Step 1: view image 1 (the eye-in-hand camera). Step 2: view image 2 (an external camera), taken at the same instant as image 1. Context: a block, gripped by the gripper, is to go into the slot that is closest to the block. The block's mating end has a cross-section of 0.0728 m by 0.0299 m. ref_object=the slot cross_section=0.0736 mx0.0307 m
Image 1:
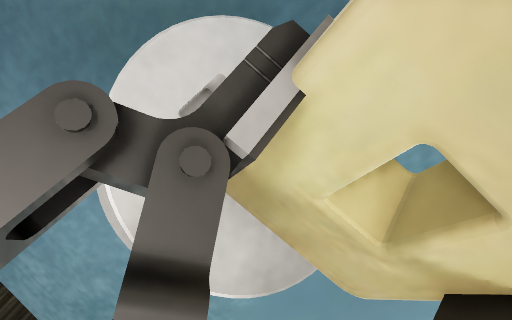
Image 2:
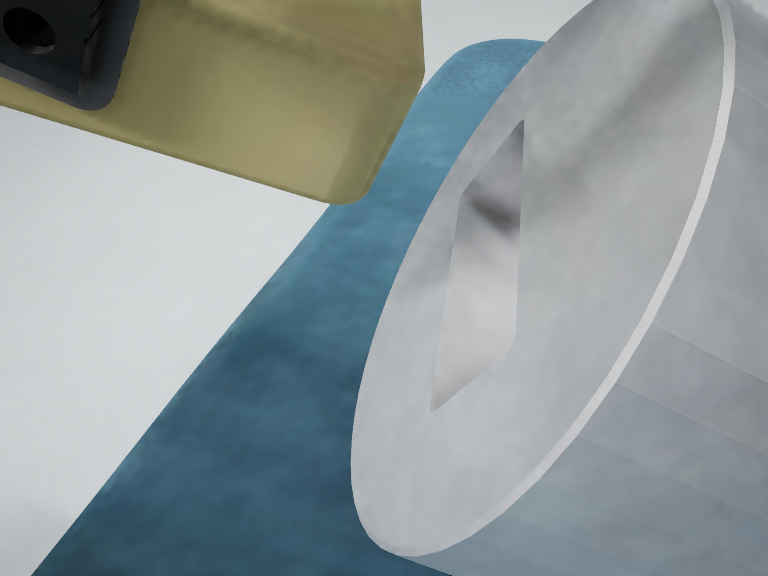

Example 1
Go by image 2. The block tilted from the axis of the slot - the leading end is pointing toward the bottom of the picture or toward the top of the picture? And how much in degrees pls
8° up

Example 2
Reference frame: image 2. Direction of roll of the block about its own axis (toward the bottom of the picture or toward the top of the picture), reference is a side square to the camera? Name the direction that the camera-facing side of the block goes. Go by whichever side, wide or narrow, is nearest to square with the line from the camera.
down

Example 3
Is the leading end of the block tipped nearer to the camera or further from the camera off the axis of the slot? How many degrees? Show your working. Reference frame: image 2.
If it were straight, the block would be seen about 85° from end-on
It's seen about 80° from end-on
Its rear end leans 85 - 80 = 5° nearer to the camera, so its leading end points further from the camera
=> 5° further

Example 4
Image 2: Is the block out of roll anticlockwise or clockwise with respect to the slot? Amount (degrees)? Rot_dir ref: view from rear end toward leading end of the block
3° anticlockwise

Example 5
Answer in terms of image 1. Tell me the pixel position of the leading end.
[297, 207]

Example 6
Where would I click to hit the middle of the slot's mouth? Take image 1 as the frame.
[253, 149]

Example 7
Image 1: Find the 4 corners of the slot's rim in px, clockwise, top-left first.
[175, 112], [220, 71], [318, 181], [285, 226]

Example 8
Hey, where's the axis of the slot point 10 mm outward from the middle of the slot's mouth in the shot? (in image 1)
[263, 146]

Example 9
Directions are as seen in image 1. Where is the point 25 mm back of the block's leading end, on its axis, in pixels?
[335, 192]

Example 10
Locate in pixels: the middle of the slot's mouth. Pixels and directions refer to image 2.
[480, 251]

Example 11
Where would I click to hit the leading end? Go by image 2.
[397, 61]

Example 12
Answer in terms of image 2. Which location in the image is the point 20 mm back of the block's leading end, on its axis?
[308, 26]

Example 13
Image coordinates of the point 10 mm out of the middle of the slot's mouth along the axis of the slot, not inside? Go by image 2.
[443, 233]

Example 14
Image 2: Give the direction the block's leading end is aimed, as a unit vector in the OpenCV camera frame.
[0.93, 0.27, 0.26]

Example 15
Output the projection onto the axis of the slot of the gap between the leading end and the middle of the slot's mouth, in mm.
36.1

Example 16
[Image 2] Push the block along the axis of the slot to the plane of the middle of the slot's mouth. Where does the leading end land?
[536, 140]

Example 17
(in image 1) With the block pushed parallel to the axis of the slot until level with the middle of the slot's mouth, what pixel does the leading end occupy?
[254, 209]

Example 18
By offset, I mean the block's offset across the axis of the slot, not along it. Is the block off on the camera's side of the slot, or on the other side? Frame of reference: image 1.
the camera's side

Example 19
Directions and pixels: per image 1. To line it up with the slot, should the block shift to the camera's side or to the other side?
the other side
